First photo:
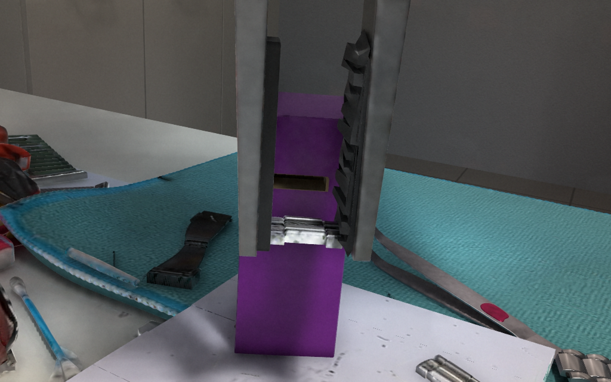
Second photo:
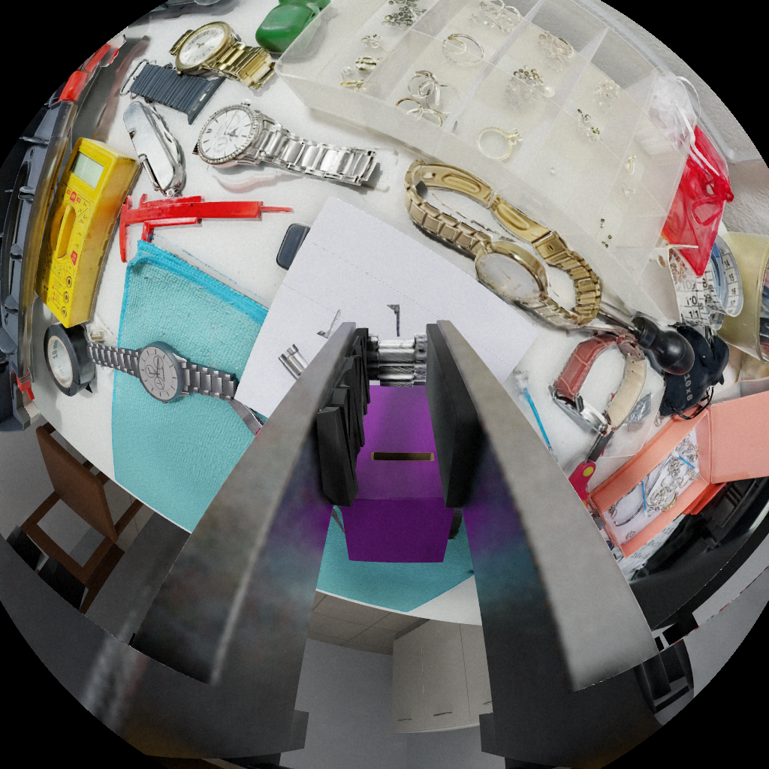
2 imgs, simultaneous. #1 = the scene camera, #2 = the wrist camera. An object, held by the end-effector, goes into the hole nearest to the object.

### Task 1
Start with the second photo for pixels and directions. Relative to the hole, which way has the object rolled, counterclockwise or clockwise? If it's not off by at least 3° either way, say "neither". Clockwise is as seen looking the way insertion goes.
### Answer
neither
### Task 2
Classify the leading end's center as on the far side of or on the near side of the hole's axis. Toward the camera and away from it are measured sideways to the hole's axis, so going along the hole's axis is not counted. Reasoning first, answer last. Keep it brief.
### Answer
The second photo: leading end at (397, 385), hole at (402, 456)
The first photo: leading end at (302, 220), hole at (293, 182)
Let g be the gap along the axis, d the offset away from the second photo's camera, and s the offset to the right in the second photo
s ≈ -2.1 mm
In the second photo it looks 20.4 mm out along the axis: 0.8 g + 0.59 d + 0.01 s = 20.4
In the first photo it looks 9.9 mm out along the axis: 0.33 g + 0.94 d - 0.1 s = 9.9
Solving: g = 24.2 mm, d = 1.8 mm
=> far side
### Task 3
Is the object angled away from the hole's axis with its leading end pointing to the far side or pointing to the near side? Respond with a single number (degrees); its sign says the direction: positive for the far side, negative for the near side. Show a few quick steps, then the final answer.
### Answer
Leading end at (397, 385)
10 mm back along its center line: (396, 354)
If it were straight, that would be at (397, 352)
The difference has a component of 1.1 px to the near side
At about 1.06 px/mm, that's 1.1 / 1.06 = 1.0 mm
Its rear end leans asin(1.0 / 10) = 6° that way, so its leading end points to the far side
=> 6
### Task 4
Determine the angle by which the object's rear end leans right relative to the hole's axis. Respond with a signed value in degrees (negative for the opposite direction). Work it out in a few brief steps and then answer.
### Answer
Leading end at (397, 385)
10 mm back along its center line: (396, 354)
If it were straight, that would be at (397, 352)
The difference has a component of 0.5 px left
At about 3.6 px/mm, that's 0.5 / 3.6 = 0.1 mm
Its rear end leans asin(0.1 / 10) = 1° that way, so its leading end points right
=> -1
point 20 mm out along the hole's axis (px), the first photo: (294, 207)
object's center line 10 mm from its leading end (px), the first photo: (304, 232)
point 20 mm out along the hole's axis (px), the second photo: (403, 400)
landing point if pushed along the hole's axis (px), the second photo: (396, 453)
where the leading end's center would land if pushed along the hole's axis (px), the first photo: (300, 188)
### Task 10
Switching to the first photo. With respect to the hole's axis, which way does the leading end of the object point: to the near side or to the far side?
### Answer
far side
